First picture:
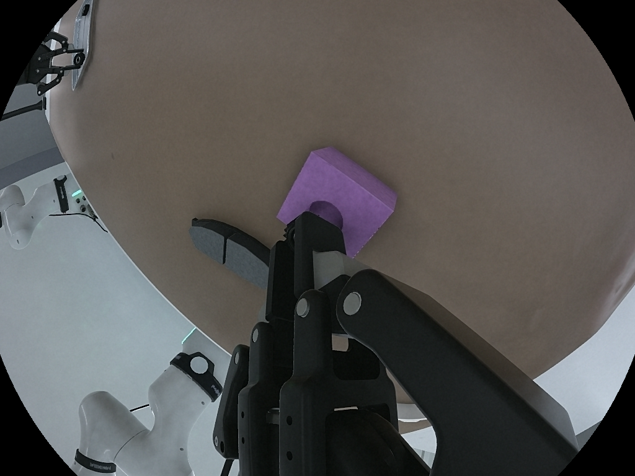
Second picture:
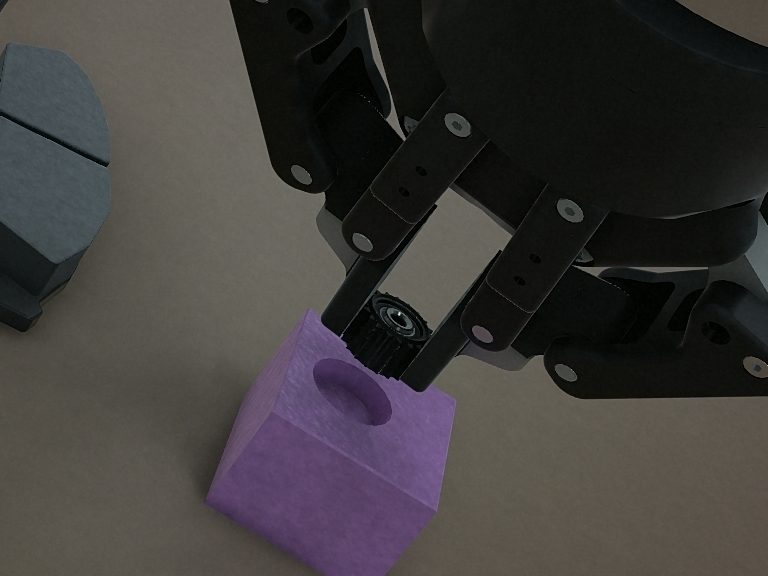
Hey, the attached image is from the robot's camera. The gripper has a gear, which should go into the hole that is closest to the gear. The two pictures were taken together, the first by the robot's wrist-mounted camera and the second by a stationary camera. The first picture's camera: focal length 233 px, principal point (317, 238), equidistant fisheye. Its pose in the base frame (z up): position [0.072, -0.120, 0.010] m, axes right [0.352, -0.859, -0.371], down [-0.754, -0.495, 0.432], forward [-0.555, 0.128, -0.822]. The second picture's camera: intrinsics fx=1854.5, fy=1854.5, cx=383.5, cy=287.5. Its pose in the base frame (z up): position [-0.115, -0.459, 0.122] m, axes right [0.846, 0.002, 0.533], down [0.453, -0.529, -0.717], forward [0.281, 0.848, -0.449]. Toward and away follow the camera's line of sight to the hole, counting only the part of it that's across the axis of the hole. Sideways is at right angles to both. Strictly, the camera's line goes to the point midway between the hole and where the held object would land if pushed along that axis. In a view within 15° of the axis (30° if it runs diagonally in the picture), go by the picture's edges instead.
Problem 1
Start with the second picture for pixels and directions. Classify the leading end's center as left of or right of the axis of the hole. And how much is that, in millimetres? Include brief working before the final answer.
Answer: Leading end at (373, 352), hole at (352, 391)
Gap along the axis ≈ 11.7 mm
Pushed straight in, it lands at (347, 387)
Its miss has a component of 6.6 px left
Scale that way ≈ 4.25 px/mm
Offset = 6.6 / 4.25 = 1.6 mm
So: 1.6 mm left
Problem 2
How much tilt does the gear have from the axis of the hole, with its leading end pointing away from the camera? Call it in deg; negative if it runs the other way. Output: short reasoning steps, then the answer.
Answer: Leading end at (373, 352)
10 mm back along its center line: (397, 321)
If it were straight, that would be at (396, 322)
The difference has a component of 0.5 px farther from the camera
At about 1.99 px/mm, that's 0.5 / 1.99 = 0.3 mm
Its tail end leans asin(0.3 / 10) = 2° that way, so its leading end points closer to the camera
So: -2
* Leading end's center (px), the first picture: (312, 231)
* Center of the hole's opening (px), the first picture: (322, 220)
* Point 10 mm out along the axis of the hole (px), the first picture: (315, 228)
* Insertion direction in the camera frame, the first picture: [0.37, -0.43, 0.82]
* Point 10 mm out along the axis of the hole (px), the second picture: (375, 361)
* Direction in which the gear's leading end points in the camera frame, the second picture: [-0.54, 0.72, 0.43]
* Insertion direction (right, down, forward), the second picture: [-0.53, 0.72, 0.45]
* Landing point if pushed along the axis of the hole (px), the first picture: (320, 222)
